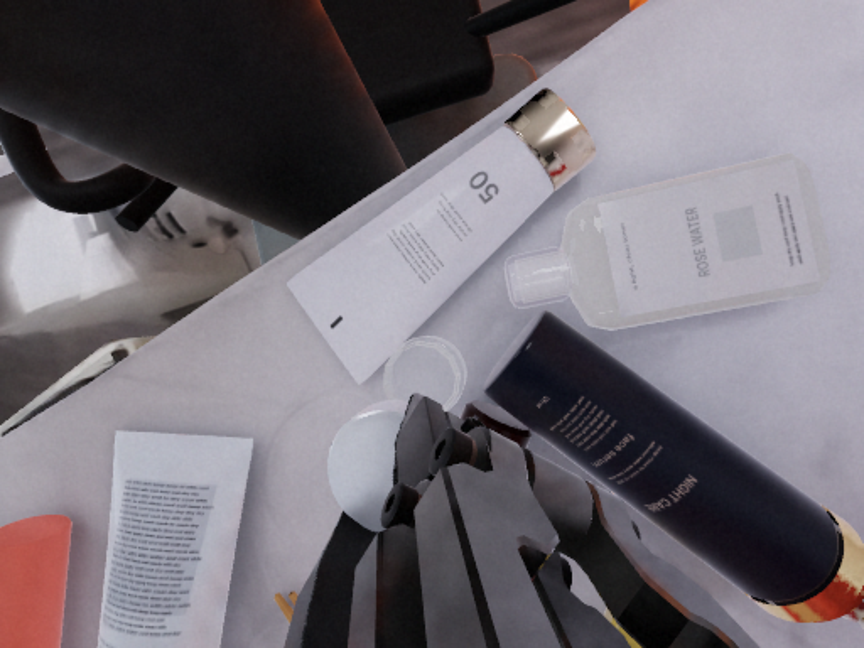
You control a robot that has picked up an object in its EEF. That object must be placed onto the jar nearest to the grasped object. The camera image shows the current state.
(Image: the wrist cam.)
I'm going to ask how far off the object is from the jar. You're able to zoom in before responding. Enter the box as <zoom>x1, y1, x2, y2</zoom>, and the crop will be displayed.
<zoom>270, 300, 540, 570</zoom>
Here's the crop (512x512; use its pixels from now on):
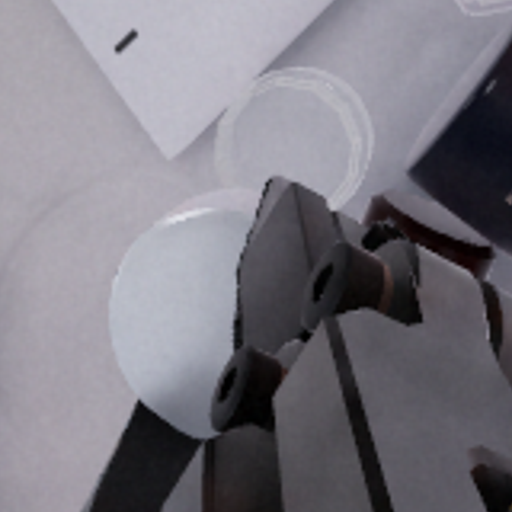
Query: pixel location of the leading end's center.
[242, 296]
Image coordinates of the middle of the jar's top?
[284, 152]
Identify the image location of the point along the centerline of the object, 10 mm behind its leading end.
[223, 322]
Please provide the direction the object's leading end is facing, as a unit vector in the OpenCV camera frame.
[0.18, -0.04, 0.98]
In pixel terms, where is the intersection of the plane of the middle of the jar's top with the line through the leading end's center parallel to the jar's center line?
[283, 236]
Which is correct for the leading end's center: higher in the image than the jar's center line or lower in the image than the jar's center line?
lower
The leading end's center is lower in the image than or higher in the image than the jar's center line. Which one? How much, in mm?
lower, 18.0 mm
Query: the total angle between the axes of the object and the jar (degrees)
3°
